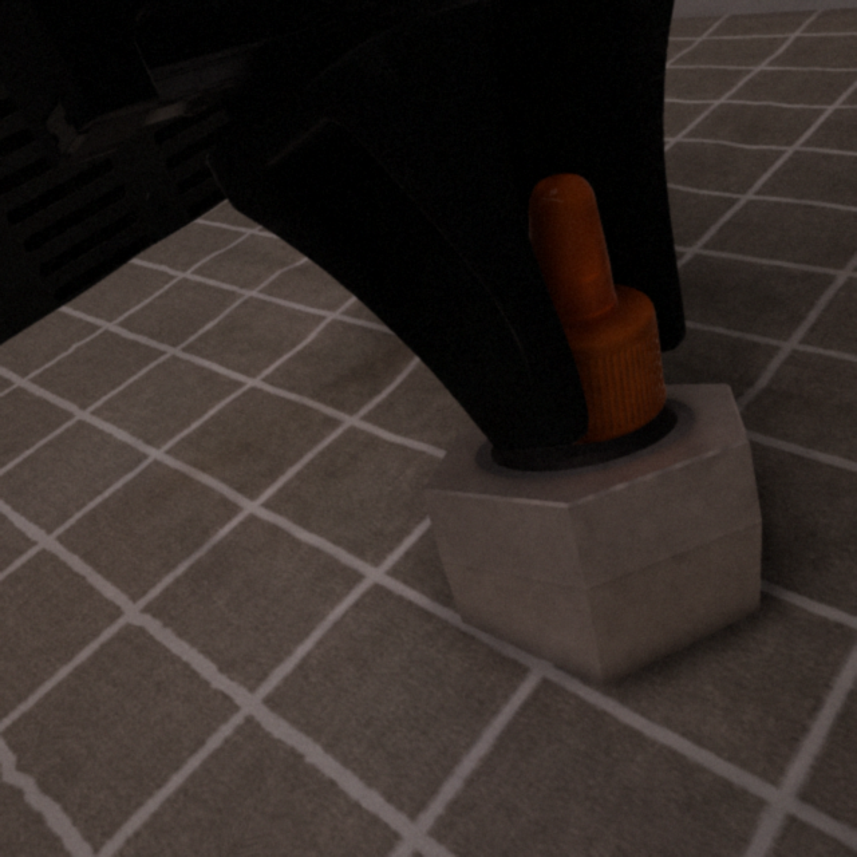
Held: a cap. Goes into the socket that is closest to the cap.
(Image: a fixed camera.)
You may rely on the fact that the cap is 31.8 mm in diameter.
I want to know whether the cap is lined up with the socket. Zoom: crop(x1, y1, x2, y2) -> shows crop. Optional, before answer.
crop(330, 170, 820, 660)
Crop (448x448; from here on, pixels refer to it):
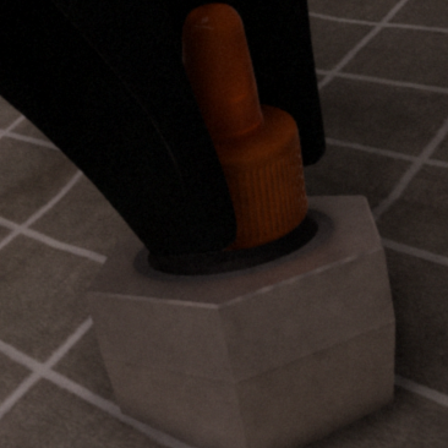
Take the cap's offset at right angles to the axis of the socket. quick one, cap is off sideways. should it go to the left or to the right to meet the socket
to the left
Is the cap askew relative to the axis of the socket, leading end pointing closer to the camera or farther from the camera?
farther
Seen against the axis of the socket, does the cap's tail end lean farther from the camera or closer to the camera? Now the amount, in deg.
15° closer
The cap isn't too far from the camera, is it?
Yes, it is.
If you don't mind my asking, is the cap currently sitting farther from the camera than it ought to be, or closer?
farther
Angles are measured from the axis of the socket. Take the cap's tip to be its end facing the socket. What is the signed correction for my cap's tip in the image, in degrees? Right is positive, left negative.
4°
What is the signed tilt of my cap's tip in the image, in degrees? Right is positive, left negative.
-4°
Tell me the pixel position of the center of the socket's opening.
(230, 241)
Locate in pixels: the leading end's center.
(234, 211)
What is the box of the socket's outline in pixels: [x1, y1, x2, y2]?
[147, 211, 318, 275]
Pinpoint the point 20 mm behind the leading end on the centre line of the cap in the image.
(224, 129)
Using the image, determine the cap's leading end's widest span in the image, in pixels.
146
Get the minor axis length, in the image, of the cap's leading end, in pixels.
74
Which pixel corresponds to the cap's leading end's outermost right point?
(307, 200)
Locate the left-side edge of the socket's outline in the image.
(147, 258)
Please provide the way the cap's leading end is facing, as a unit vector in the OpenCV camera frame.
[0.20, 0.83, 0.51]
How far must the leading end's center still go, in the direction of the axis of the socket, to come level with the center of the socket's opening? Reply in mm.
5.6 mm
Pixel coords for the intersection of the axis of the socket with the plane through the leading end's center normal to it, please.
(225, 217)
